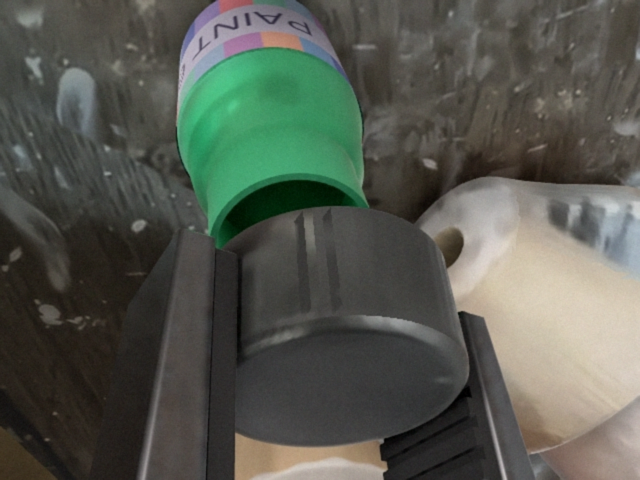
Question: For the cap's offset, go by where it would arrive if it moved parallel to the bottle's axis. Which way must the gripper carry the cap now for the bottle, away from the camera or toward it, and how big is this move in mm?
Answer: Away from the camera, 2 mm.
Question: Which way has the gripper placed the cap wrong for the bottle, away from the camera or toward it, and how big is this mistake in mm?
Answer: Toward the camera, 2 mm.
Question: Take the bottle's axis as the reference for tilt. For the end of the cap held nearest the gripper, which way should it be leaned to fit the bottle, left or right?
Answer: right
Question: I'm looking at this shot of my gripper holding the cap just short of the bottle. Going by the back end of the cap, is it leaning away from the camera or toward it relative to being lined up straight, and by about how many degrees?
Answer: Away from the camera, 11°
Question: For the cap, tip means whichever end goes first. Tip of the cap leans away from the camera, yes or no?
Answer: No
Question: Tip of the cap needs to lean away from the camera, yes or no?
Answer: Yes
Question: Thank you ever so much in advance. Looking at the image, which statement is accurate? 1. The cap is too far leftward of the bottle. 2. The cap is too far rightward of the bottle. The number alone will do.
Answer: 2
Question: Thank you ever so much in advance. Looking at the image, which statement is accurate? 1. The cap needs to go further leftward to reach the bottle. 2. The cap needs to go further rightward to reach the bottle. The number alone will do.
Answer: 1
